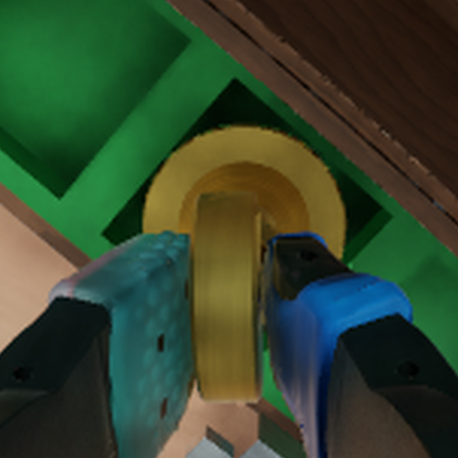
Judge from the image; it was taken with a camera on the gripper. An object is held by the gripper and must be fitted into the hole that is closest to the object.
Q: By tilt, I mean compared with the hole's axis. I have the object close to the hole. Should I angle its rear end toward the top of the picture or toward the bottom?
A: Bottom
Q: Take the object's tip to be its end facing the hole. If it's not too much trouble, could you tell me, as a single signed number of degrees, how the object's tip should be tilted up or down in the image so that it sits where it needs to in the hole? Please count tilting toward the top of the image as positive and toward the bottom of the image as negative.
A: +5°
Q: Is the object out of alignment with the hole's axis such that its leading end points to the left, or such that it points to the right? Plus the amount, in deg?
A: 0 deg
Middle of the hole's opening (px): x=245, y=225
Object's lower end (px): x=245, y=222
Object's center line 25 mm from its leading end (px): x=240, y=246
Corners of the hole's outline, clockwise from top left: x=234, y=75, x=395, y=216, x=256, y=362, x=98, y=234
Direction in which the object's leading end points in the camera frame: [0.03, -0.19, 0.98]
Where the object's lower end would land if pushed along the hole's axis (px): x=245, y=219
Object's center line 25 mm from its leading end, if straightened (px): x=239, y=258
